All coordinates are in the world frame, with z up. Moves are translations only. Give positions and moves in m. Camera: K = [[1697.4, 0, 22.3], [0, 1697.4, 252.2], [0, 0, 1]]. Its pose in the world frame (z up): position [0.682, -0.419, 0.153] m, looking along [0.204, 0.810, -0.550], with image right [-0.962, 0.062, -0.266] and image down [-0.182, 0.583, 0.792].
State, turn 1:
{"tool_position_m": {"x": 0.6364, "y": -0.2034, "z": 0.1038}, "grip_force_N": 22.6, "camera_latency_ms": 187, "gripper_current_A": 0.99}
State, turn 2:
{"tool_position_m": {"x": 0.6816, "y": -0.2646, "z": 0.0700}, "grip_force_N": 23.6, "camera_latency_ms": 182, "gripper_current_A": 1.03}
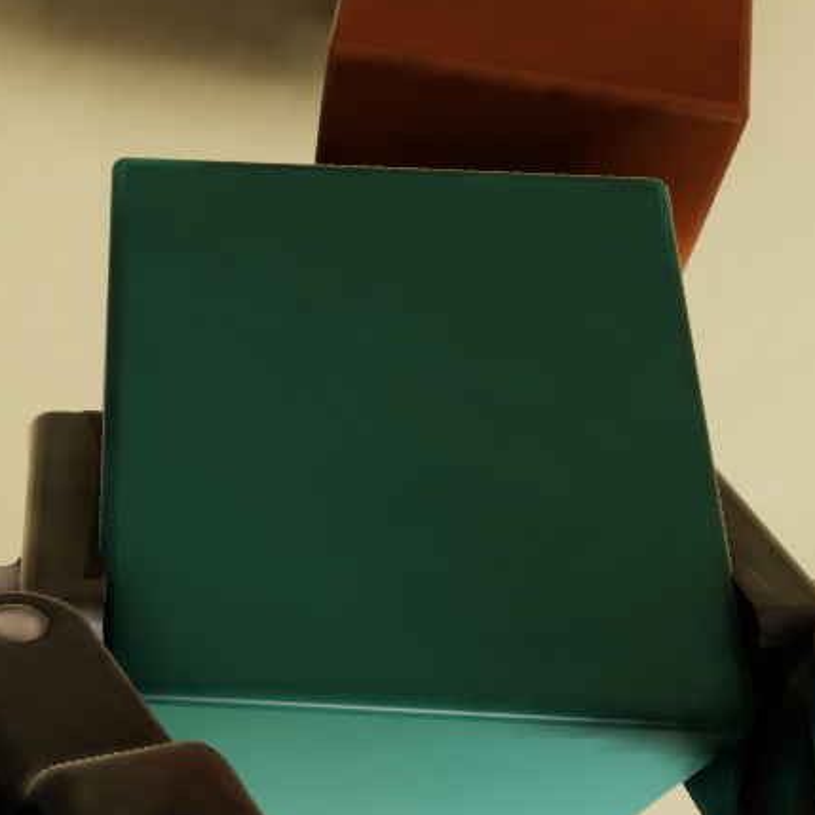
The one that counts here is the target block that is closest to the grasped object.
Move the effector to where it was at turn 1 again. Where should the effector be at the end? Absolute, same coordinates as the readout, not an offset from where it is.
{"x": 0.6364, "y": -0.2034, "z": 0.1038}
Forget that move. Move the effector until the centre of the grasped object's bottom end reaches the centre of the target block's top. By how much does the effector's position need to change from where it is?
{"x": -0.0134, "y": -0.0044, "z": -0.0106}
